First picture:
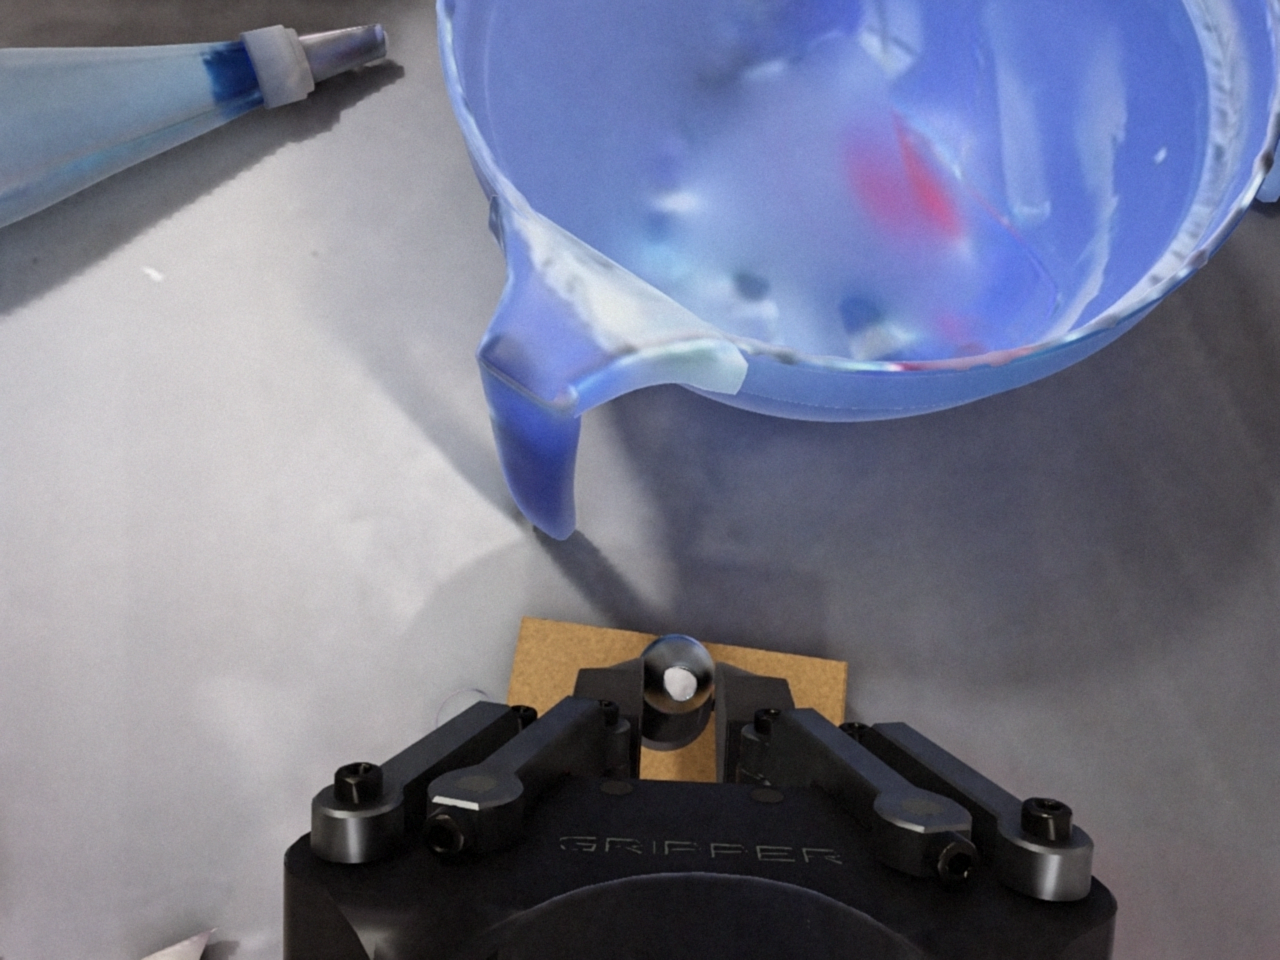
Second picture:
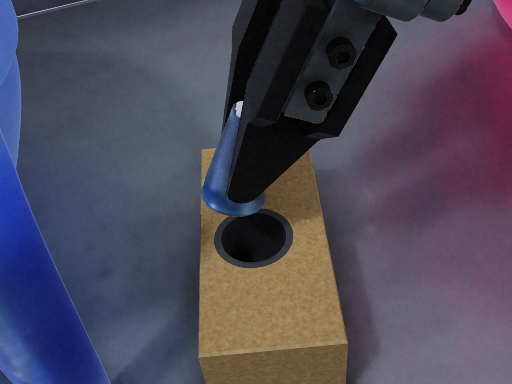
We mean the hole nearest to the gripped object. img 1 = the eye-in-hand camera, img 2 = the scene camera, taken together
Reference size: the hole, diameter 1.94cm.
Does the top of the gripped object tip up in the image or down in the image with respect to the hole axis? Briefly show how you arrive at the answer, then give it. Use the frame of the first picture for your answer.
Lower end at (675, 674)
30 mm back along its center line: (680, 683)
If it were straight, that would be at (681, 649)
The difference has a component of 33.4 px down in the image
At about 4.96 px/mm, that's 33.4 / 4.96 = 6.7 mm
Its top leans asin(6.7 / 30) = 13° that way, so its lower end points up in the image
Answer: down
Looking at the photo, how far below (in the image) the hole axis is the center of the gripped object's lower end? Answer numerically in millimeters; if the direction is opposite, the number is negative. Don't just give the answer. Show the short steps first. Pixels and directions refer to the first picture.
Lower end at (675, 674), hole at (663, 701)
Gap along the axis ≈ 16.8 mm
Pushed straight in, it lands at (672, 685)
Its miss has a component of 16.1 px up in the image
Scale that way ≈ 4.12 px/mm
Offset = 16.1 / 4.12 = 3.9 mm
Answer: -3.9
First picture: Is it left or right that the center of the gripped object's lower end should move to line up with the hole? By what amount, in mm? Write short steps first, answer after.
Lower end at (675, 674), hole at (663, 701)
Gap along the axis ≈ 16.8 mm
Pushed straight in, it lands at (672, 685)
Its miss has a component of 9.0 px right
Scale that way ≈ 4.07 px/mm
Offset = 9.0 / 4.07 = 2.2 mm
Answer: left, 2.2 mm
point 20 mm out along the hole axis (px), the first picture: (666, 689)
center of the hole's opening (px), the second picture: (253, 236)
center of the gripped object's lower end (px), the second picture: (233, 194)
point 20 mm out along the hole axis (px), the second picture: (247, 188)
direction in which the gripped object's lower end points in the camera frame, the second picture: [-0.14, 0.74, 0.66]
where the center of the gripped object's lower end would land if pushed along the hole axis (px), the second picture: (239, 234)
